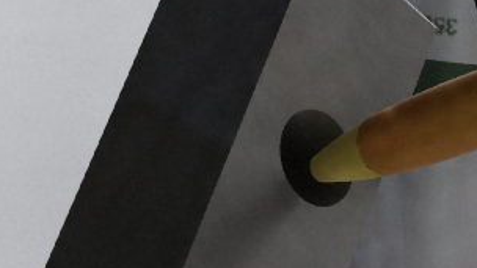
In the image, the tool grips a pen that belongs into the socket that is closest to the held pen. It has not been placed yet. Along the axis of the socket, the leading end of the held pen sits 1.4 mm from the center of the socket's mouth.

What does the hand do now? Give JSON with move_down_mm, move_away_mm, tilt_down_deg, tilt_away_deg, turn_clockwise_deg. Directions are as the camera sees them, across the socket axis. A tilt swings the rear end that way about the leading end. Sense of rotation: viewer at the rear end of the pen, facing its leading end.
{"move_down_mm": -1.7, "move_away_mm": 1.3, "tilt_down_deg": 3, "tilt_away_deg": 6, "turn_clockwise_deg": 0}
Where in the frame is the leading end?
(320, 168)
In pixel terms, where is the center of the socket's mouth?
(317, 157)
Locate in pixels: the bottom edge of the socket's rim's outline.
(331, 206)
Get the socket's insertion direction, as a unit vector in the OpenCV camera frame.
[-0.68, 0.20, 0.71]
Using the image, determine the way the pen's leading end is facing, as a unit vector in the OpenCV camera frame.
[-0.59, 0.22, 0.78]
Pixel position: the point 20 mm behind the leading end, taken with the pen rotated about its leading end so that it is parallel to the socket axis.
(413, 142)
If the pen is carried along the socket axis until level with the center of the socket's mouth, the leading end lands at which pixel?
(314, 170)
